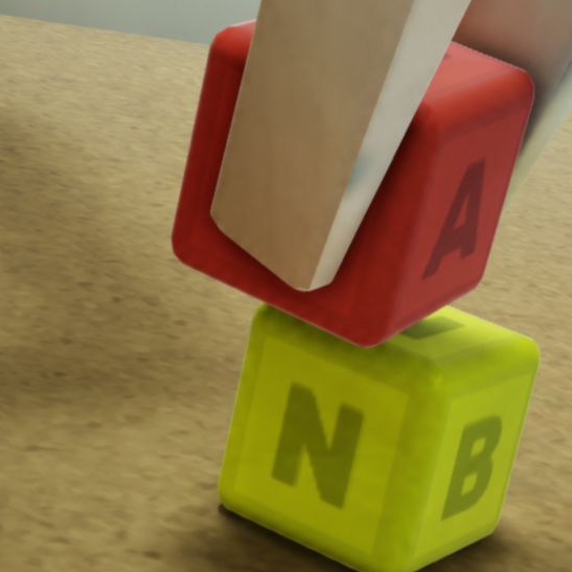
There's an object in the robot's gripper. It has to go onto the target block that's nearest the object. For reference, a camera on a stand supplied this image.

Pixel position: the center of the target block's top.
[404, 318]
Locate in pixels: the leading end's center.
[326, 278]
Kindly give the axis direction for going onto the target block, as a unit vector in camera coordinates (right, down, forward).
[-0.22, 0.93, 0.28]
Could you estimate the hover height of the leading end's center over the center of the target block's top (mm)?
9 mm
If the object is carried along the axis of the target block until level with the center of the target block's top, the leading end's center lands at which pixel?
[313, 336]
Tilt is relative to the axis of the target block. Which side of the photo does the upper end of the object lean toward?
The right.
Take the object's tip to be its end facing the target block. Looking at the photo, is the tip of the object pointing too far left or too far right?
It's pointing too far left.
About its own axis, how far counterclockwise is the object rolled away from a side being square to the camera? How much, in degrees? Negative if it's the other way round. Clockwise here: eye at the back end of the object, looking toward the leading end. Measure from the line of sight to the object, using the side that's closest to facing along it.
-26
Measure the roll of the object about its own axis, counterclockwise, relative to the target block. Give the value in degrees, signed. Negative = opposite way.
5
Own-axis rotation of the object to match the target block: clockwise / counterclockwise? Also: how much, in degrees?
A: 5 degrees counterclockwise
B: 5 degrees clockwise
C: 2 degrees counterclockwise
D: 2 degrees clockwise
B
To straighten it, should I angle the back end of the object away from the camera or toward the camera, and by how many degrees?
Away from the camera, 8 degrees
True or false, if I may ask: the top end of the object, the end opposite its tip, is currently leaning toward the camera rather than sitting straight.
True
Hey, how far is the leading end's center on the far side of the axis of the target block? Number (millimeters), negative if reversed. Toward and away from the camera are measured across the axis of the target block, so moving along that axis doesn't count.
-19
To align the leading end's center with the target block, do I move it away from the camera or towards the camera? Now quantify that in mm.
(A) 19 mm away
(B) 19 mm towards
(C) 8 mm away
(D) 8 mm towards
A
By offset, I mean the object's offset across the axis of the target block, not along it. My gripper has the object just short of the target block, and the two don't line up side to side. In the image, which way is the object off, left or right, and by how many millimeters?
Left, 12 mm
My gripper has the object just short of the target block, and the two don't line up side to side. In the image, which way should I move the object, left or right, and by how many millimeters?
Right, 12 mm
